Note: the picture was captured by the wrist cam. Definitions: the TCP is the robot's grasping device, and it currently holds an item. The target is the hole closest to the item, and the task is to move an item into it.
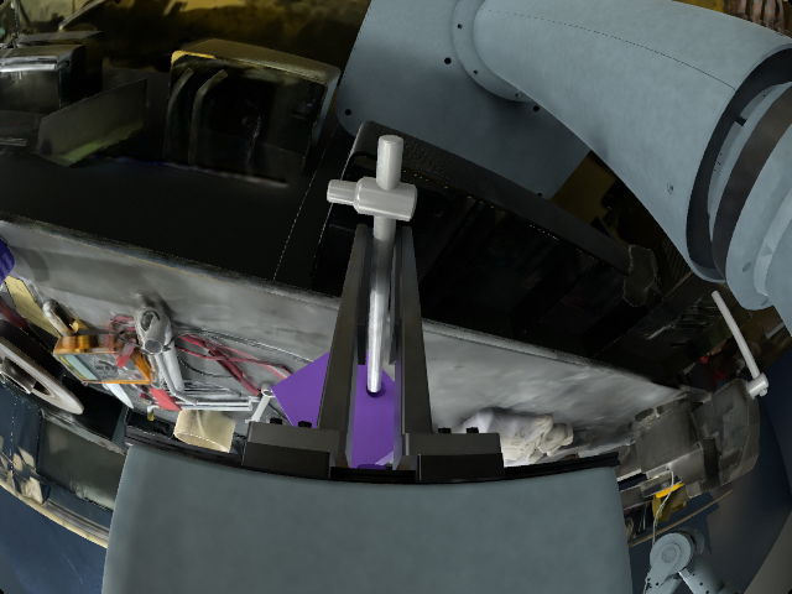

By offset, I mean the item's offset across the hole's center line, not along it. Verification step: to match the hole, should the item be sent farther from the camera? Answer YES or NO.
YES
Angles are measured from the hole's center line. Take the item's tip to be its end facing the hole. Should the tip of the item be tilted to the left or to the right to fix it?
The tip should be tilted to the right.
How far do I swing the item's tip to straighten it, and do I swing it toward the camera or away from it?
3°, away from the camera
